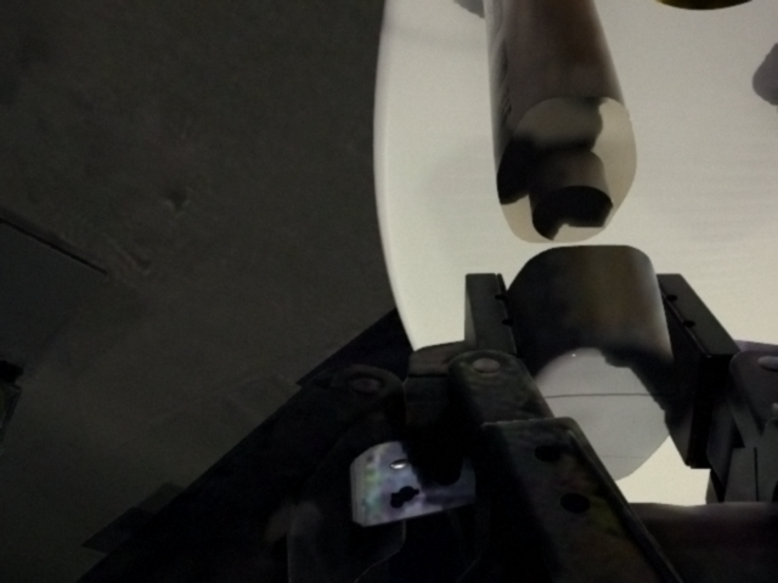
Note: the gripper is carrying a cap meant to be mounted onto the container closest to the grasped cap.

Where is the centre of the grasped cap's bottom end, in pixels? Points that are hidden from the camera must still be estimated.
(575, 324)
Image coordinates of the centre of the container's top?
(573, 215)
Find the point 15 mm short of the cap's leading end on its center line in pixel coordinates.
(587, 389)
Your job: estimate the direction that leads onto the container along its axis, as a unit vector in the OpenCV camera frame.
[0.02, -0.77, 0.64]
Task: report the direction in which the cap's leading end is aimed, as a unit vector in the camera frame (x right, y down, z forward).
[0.01, -0.76, 0.65]
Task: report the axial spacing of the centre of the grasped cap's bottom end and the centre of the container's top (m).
0.0332
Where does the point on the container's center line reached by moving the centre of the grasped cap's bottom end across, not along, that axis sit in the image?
(594, 334)
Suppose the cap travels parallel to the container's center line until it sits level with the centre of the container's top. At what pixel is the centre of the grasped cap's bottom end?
(556, 205)
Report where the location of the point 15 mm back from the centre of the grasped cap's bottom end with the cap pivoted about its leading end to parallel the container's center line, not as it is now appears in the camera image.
(585, 389)
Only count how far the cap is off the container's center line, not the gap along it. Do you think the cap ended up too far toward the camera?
Yes
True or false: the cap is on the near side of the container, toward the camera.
True
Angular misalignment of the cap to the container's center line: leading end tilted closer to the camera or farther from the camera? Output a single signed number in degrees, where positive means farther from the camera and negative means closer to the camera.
0
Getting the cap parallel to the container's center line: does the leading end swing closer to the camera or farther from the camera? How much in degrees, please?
0°
